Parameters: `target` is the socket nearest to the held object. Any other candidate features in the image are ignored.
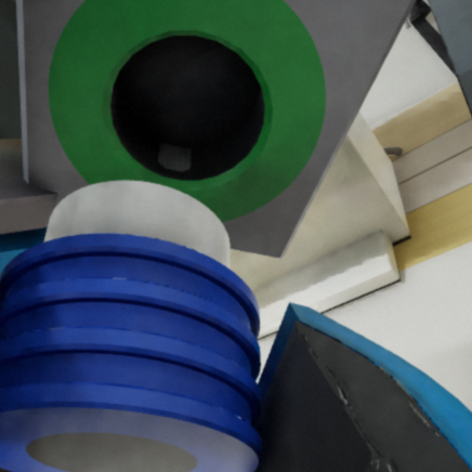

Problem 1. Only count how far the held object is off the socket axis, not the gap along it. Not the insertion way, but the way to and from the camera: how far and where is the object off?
4.3 mm too far from the camera
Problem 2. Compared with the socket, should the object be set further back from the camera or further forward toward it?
Further forward
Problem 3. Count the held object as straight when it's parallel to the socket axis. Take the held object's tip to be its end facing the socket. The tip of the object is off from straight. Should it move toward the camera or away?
away
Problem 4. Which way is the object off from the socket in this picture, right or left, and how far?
Left, 7.2 mm
